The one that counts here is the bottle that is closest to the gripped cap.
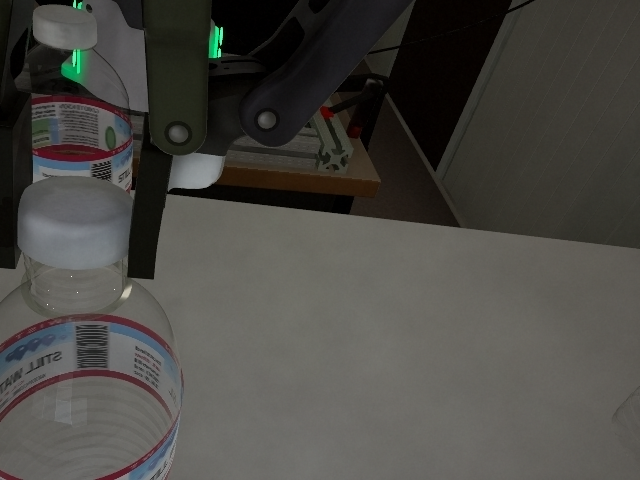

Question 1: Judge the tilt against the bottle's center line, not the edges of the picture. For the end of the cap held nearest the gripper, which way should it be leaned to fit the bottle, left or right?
left
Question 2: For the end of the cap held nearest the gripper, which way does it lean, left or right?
right
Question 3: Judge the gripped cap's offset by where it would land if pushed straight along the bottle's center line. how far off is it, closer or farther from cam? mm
farther, 2.2 mm
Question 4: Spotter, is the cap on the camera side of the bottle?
No
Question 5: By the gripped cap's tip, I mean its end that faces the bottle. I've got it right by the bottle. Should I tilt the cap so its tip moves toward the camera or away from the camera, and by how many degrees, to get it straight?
Tip away from the camera, 6°
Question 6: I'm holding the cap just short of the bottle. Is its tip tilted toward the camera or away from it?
Toward the camera.
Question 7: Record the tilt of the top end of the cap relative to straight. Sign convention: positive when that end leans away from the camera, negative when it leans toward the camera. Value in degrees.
6°
